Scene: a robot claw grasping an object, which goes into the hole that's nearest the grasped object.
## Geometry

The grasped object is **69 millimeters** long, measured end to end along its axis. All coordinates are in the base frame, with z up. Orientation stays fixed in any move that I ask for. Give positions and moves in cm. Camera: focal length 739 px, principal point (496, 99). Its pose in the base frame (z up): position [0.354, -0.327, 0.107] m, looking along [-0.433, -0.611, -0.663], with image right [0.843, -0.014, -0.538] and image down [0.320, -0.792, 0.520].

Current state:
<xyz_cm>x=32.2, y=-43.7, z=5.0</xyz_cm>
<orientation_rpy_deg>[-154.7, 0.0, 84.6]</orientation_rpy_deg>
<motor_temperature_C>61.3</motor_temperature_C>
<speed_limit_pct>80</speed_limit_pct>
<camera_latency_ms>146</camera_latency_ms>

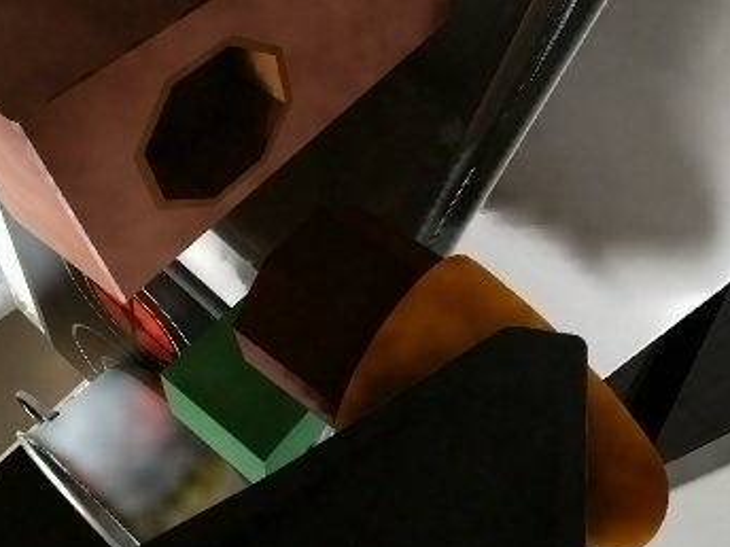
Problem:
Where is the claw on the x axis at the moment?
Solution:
32.2
